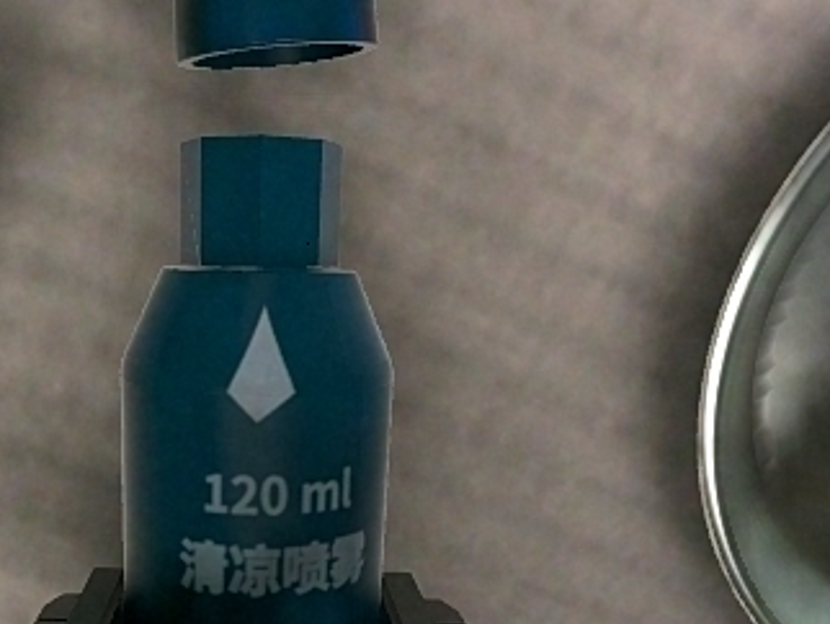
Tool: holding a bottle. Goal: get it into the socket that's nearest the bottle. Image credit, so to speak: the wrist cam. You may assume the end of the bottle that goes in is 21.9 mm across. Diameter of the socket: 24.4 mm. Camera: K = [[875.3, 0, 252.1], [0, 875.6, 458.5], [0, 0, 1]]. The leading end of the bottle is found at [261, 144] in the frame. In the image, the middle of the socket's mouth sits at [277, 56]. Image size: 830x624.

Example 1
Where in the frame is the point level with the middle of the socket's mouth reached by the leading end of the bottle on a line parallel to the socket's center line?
[255, 57]
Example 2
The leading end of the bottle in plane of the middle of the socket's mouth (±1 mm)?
No
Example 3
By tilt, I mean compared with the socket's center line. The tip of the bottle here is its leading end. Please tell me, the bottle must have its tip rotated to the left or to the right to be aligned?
To the left.
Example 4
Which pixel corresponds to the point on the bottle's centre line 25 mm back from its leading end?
[257, 316]
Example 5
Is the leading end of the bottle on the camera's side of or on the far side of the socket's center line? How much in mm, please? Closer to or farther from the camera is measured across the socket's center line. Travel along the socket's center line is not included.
Hard to tell from this view: somewhere between 13.0 mm to the camera's side and 1.0 mm to the far side. I'd look again from closer, or from another side.
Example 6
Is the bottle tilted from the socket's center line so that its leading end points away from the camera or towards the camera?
Away
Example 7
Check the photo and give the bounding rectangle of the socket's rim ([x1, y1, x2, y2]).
[192, 43, 363, 68]
